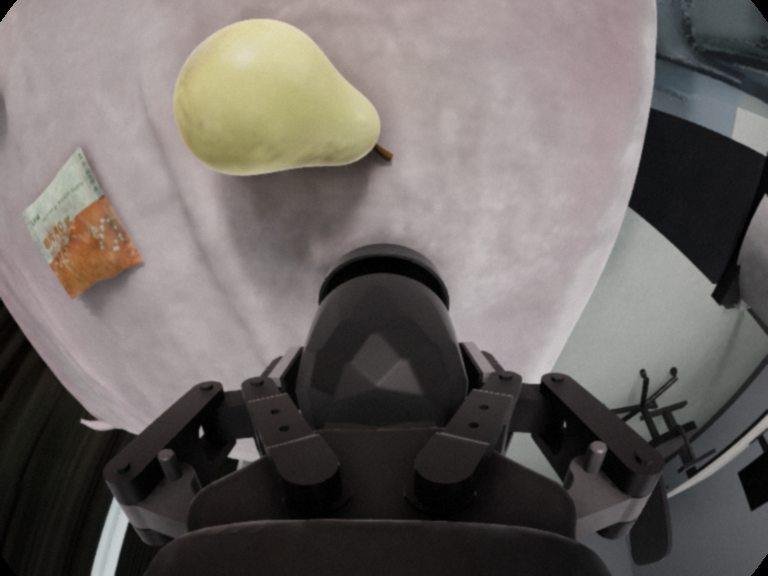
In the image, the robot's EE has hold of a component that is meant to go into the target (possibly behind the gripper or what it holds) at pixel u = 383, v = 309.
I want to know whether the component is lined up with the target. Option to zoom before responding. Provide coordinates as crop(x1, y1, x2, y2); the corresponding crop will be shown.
crop(230, 100, 620, 490)
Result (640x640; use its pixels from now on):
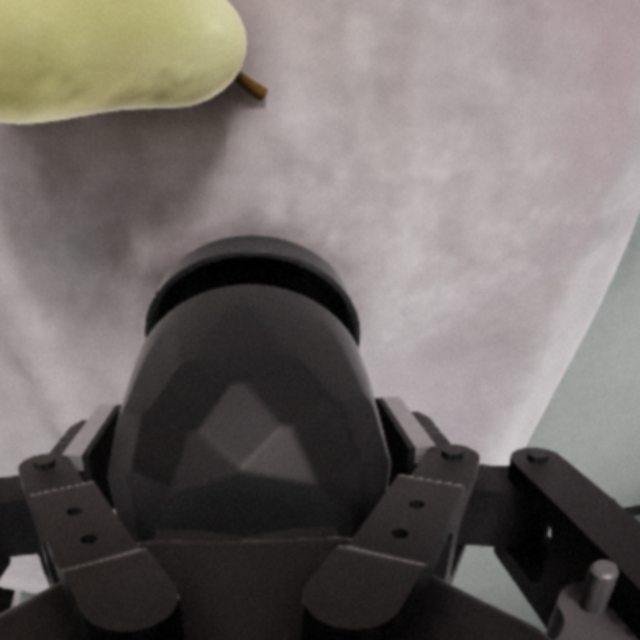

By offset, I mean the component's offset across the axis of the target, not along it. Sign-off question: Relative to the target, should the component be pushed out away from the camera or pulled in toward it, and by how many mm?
Out away from the camera, 9.0 mm

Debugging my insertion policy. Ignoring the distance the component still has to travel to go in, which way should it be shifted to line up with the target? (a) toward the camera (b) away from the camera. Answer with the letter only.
b

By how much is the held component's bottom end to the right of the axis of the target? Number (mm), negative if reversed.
-0.3

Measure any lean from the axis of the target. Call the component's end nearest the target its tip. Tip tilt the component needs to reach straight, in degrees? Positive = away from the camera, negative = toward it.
-15.3°

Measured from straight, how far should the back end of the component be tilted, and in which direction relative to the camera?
15.3°, away from the camera
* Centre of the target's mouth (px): (252, 344)
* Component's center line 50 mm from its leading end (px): (249, 501)
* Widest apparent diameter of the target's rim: 204 px
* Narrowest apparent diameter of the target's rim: 154 px
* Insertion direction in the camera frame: [0.02, -0.61, 0.79]
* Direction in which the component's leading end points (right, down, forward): [0.00, -0.38, 0.92]
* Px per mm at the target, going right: 2.6
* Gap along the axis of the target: 34.8 mm
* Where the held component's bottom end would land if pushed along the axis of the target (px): (252, 325)
